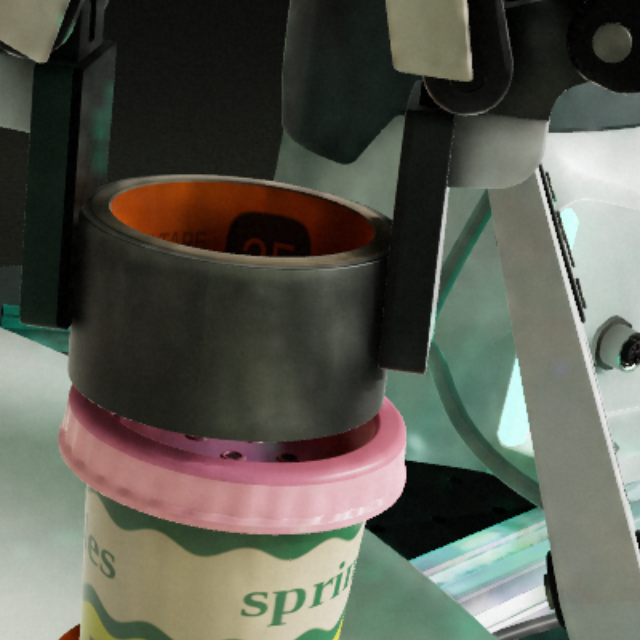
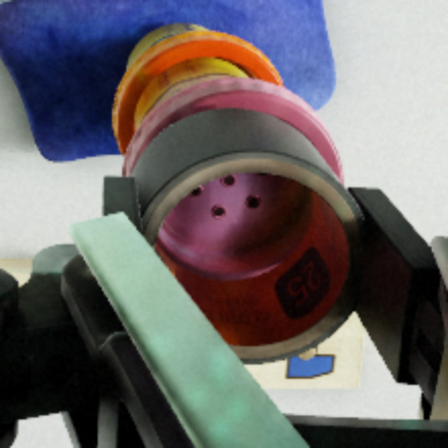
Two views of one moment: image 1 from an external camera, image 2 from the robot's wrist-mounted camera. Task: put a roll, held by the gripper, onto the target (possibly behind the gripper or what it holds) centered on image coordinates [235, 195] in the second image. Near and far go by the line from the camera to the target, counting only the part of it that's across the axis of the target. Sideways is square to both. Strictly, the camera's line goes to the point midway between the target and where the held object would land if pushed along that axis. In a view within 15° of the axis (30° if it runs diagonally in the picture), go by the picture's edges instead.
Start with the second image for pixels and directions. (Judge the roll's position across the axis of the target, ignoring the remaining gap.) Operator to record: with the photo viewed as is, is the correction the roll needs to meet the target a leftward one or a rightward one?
Rightward
